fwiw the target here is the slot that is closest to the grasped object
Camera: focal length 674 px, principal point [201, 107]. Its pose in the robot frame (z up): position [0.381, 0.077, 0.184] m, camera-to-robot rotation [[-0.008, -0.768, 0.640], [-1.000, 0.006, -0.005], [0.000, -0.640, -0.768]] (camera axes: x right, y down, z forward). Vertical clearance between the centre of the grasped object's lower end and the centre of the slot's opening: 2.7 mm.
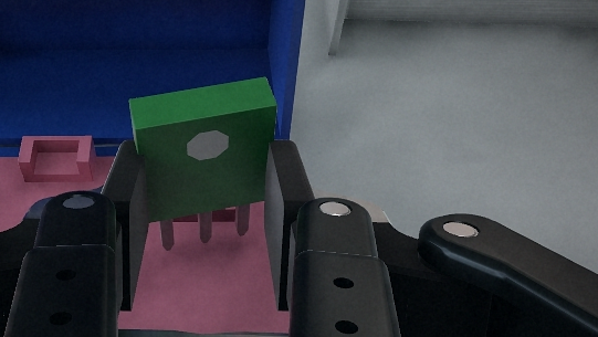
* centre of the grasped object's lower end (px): [205, 241]
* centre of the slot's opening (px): [204, 215]
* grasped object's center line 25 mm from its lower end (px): [204, 185]
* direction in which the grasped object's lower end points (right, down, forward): [0.01, 0.69, 0.73]
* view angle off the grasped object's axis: 32 degrees
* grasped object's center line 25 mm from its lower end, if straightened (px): [205, 190]
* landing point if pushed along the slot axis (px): [205, 246]
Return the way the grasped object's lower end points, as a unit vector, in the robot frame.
[-0.06, -0.01, -1.00]
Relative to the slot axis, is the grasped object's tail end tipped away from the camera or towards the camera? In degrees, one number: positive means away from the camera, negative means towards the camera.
3
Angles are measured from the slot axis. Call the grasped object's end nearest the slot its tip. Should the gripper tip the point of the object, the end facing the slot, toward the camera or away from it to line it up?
Away from it
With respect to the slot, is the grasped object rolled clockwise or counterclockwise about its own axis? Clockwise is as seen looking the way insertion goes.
counterclockwise
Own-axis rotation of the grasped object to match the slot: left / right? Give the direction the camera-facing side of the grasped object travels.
left
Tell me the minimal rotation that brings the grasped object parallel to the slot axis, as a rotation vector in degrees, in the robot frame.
[1, -3, 0]
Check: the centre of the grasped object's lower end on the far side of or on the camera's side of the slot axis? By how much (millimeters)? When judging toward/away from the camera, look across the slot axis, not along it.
9.5 mm to the camera's side
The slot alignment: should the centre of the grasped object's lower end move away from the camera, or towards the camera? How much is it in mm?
9.5 mm away
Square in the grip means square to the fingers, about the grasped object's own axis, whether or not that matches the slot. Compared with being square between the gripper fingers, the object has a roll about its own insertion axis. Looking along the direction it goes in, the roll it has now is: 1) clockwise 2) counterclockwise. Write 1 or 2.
2
